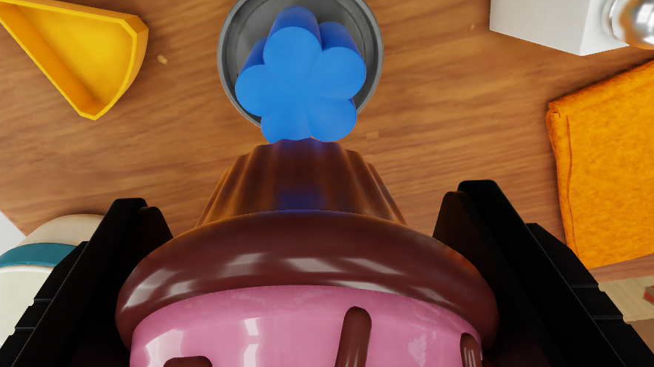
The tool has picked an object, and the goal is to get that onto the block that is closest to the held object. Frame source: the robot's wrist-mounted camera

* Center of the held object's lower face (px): [300, 196]
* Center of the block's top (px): [301, 95]
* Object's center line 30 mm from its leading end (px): [302, 364]
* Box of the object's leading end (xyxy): [219, 134, 383, 241]
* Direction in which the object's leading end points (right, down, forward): [0.03, -0.68, 0.73]
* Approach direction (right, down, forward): [0.05, -0.54, 0.84]
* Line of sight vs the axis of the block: 22 degrees
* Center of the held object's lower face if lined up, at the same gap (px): [299, 169]
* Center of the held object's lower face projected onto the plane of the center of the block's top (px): [301, 116]

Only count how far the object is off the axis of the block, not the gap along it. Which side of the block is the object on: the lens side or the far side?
the far side

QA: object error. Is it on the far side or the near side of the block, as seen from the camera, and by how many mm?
Far side, 6.8 mm

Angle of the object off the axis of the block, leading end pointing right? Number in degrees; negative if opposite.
-1

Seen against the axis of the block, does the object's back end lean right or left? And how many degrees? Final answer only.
Right, 1 degree

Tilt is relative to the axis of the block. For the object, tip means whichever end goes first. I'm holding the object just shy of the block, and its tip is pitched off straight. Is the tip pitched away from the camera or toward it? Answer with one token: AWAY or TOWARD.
TOWARD
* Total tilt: 10 degrees
